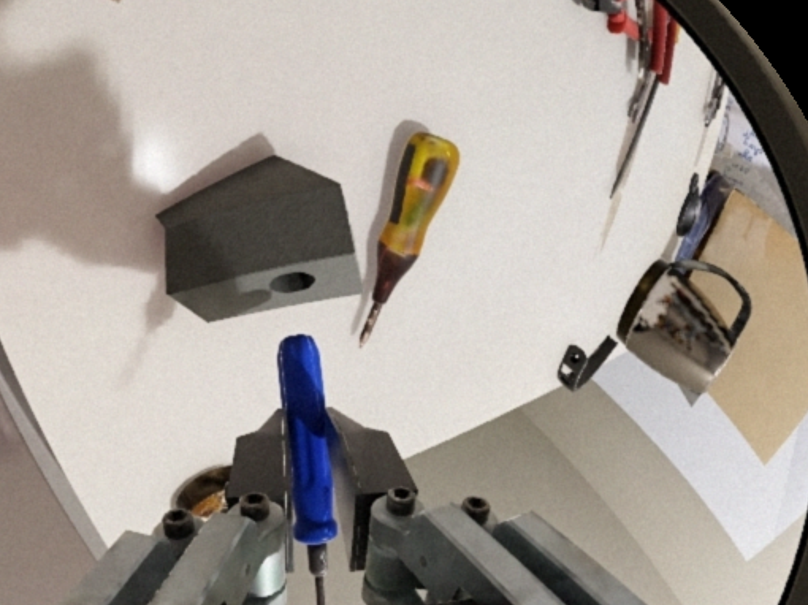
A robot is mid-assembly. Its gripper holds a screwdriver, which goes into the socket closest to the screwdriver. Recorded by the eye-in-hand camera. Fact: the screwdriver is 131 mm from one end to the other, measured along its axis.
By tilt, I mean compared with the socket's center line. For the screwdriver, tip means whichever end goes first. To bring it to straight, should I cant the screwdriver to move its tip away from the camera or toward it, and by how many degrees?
Tip away from the camera, 4°
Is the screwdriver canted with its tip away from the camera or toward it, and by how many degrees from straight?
Tip toward the camera, 4°
